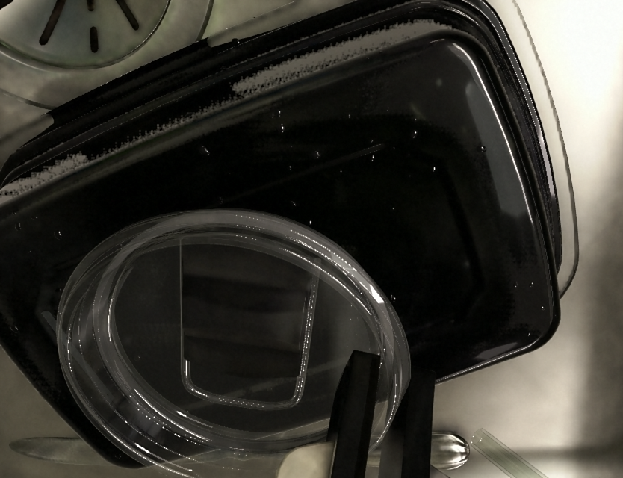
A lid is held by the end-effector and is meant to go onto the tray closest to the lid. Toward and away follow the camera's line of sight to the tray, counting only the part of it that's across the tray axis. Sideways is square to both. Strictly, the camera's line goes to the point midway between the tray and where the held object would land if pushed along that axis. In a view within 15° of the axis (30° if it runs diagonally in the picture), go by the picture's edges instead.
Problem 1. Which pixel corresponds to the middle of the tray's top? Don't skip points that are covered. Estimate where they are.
(260, 300)
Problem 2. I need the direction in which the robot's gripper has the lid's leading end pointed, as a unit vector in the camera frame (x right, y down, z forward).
[0.03, -0.46, 0.89]
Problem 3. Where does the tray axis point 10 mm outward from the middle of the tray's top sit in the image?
(252, 318)
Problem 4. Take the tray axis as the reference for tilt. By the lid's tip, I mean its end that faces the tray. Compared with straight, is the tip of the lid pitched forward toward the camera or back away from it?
The tip is pitched forward toward the camera.
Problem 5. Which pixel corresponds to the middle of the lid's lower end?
(250, 336)
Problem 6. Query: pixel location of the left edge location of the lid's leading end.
(109, 286)
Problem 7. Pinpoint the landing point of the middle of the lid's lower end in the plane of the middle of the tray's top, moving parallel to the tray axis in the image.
(264, 301)
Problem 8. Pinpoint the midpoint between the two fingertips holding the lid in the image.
(385, 376)
